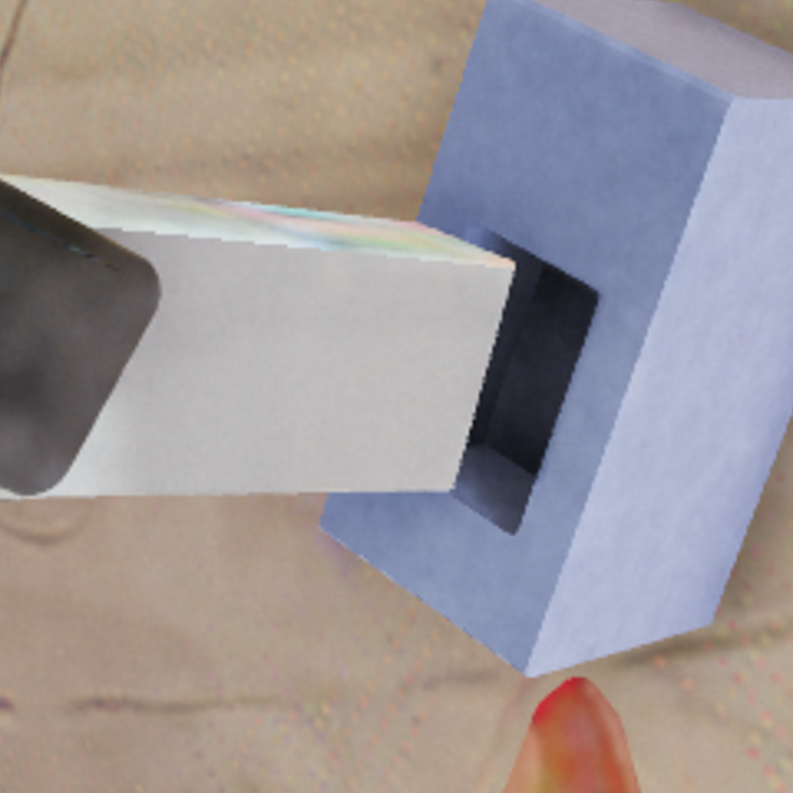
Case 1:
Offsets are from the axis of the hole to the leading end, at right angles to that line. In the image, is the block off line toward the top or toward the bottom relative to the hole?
Toward the top

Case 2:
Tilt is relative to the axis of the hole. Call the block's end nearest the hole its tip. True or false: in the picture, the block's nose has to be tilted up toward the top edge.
True

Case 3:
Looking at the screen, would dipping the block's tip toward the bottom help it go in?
No

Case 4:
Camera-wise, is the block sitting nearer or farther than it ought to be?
farther

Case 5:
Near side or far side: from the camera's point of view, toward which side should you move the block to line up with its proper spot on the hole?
Near side

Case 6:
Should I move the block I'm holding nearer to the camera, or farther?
I should move it nearer.

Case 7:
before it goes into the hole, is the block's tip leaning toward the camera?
yes

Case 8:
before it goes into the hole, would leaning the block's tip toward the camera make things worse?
yes

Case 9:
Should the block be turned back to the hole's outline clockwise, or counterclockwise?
clockwise

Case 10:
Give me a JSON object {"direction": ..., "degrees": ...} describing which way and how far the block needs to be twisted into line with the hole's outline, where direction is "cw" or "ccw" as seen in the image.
{"direction": "cw", "degrees": 7}

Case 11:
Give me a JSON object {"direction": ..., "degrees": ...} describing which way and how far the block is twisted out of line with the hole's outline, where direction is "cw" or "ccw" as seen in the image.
{"direction": "ccw", "degrees": 7}
